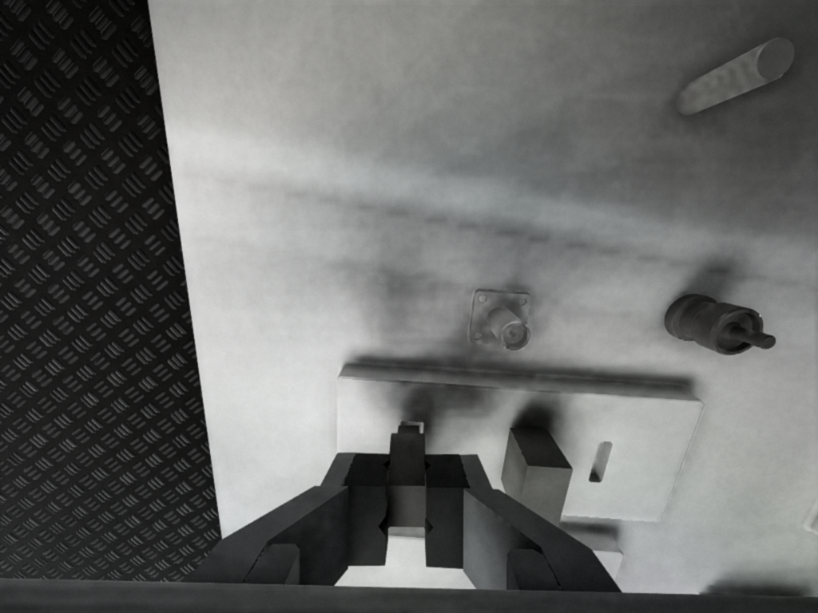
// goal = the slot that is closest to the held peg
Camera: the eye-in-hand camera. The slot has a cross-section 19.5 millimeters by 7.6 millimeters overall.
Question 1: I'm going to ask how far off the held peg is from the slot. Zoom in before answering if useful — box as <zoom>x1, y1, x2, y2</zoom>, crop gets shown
<zoom>280, 410, 480, 610</zoom>
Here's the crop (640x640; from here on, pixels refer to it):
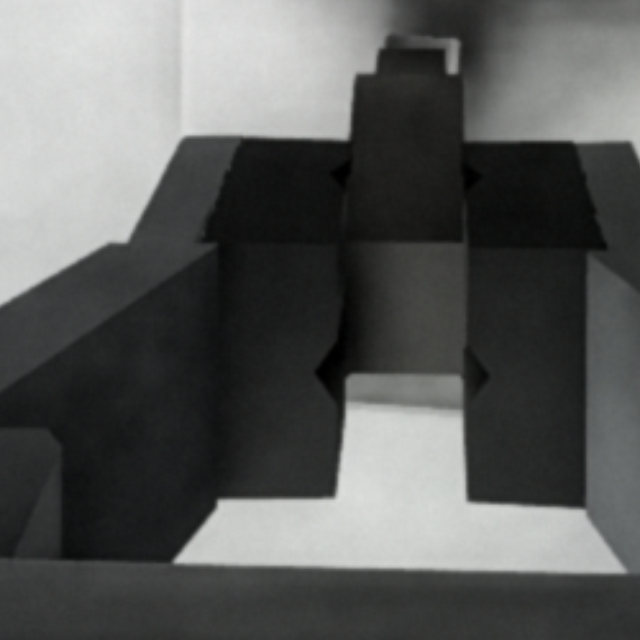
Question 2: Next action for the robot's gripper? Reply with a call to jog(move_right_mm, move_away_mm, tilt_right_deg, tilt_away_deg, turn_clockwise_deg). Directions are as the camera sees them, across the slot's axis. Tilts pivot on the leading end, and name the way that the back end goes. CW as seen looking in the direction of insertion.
jog(0.4, 0.3, 1, 16, 4)
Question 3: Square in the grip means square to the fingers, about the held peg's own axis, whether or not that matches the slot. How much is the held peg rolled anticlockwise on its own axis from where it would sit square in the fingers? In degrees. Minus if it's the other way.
0
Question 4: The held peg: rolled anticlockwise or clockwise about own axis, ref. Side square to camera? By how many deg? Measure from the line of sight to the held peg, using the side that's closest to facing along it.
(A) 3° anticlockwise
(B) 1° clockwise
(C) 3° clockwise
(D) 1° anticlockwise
A
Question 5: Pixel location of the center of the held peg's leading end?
(412, 139)
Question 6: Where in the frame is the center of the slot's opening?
(416, 117)
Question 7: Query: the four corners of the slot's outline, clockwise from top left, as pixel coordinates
(386, 34), (459, 39), (445, 195), (375, 190)
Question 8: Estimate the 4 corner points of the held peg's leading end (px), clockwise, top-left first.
(378, 47), (445, 48), (445, 231), (378, 230)
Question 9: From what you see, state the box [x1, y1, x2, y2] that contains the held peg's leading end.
[378, 47, 445, 231]
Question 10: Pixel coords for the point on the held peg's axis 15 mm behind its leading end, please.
(407, 225)
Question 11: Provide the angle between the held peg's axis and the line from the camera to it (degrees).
26
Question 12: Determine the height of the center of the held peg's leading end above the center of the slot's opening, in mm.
3
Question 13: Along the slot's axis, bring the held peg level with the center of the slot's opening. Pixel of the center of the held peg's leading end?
(412, 114)
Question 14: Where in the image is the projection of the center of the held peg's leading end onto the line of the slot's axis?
(416, 141)
